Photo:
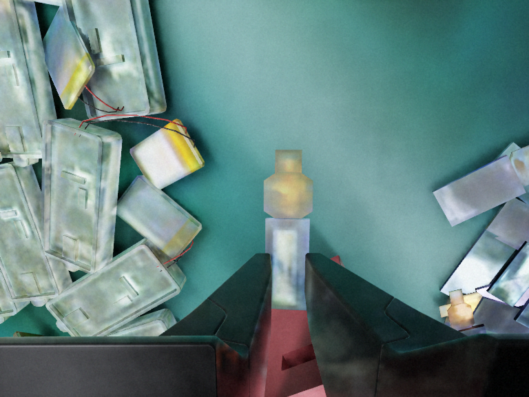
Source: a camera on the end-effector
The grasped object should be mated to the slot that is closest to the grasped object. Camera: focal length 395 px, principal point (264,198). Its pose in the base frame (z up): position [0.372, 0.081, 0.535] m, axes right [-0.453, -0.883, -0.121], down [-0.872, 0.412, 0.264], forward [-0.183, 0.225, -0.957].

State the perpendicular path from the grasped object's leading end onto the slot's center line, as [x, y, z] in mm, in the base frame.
[0.0, 0.2, 0.1]

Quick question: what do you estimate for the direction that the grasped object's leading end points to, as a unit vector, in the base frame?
[-0.89, 0.44, 0.12]

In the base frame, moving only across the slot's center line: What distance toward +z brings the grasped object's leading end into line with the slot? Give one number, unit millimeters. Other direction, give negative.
0.1

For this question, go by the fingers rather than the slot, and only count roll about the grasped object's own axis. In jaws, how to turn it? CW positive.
-7.2°

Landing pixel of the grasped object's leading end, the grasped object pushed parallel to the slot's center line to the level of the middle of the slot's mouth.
(309,352)

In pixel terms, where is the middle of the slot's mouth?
(309,352)

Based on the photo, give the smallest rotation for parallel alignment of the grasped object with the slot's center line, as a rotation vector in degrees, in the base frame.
[0, -7, 26]

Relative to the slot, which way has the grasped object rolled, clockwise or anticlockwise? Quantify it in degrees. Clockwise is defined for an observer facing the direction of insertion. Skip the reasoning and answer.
anticlockwise, 1.9°

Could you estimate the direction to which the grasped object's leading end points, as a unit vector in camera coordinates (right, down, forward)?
[0.00, 0.99, 0.14]

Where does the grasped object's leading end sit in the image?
(286,308)

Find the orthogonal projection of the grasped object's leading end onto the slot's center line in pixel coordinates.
(285,309)

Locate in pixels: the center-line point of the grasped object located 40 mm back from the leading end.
(287,165)

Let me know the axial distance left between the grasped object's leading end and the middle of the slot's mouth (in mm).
15.2 mm

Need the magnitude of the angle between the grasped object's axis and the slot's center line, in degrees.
27.3°
